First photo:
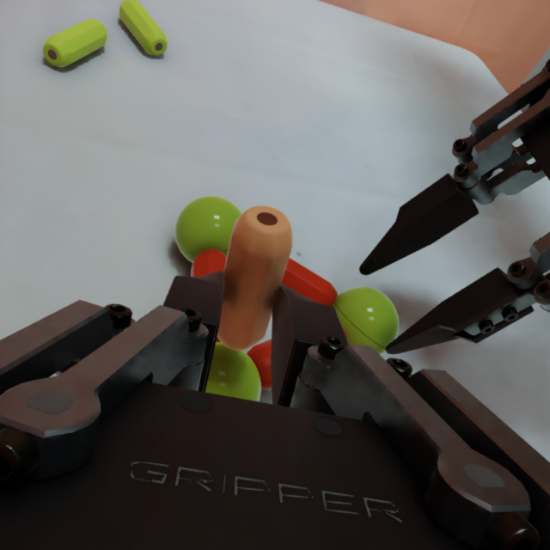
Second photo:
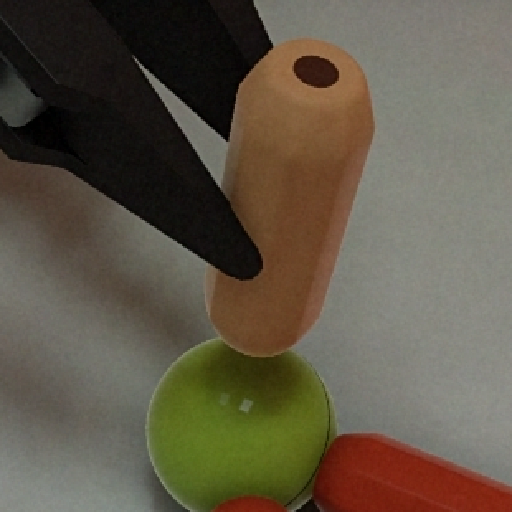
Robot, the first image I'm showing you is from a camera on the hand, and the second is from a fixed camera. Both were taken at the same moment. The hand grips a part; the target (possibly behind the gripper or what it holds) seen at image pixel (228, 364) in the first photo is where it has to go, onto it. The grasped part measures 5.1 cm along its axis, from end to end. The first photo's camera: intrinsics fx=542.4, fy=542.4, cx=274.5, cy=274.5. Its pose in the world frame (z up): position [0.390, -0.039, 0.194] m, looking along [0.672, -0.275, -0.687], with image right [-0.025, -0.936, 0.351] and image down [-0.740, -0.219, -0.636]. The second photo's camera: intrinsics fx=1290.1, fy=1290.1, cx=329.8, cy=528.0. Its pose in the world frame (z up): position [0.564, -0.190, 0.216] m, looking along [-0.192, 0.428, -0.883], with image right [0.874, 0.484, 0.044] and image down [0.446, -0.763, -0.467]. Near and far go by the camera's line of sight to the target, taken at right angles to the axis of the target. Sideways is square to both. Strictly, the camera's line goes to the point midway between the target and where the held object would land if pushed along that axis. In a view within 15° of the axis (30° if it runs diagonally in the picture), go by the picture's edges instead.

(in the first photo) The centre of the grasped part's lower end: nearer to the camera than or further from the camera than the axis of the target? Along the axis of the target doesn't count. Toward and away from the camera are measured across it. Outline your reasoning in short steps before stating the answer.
The first photo: leading end at (236, 336), target at (228, 364)
The second photo: leading end at (255, 327), target at (240, 376)
Let g be the gap along the axis, d the offset away from the first photo's camera, and s the offset to the right in the first photo
s ≈ -2.1 mm
In the first photo it looks 9.3 mm out along the axis: 0.59 g + 0.81 d + 0.01 s = 9.3
In the second photo it looks 7.8 mm out along the axis: 0.57 g - 0.67 d - 0.48 s = 7.8
Solving: g = 13.7 mm, d = 1.5 mm
Final answer: further
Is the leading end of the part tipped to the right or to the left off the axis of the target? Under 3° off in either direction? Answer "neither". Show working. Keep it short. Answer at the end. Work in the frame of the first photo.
Leading end at (236, 336)
50 mm back along its center line: (266, 220)
If it were straight, that would be at (290, 236)
The difference has a component of 29.4 px to the left
At about 3.56 px/mm, that's 29.4 / 3.56 = 8.3 mm
Its top leans asin(8.3 / 50) = 10° that way, so its leading end points to the right
Final answer: right
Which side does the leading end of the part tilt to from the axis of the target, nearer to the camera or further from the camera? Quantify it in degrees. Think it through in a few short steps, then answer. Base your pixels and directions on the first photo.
If it were straight, the part would be seen about 39° from end-on
It's seen about 42° from end-on
Its top leans 42 - 39 = 3° further from the camera, so its leading end points nearer to the camera
Final answer: nearer, 3°
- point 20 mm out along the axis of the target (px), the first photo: (246, 332)
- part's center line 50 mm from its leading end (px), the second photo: (315, 74)
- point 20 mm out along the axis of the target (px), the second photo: (238, 303)
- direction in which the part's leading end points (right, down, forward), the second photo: [-0.20, 0.52, 0.83]
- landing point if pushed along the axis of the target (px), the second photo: (256, 376)
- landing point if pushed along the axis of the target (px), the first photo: (225, 358)
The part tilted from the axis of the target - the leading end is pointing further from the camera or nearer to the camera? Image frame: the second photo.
nearer
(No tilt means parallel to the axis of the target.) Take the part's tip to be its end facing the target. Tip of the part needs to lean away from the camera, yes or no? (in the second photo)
Yes
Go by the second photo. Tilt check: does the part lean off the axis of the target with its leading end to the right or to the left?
left
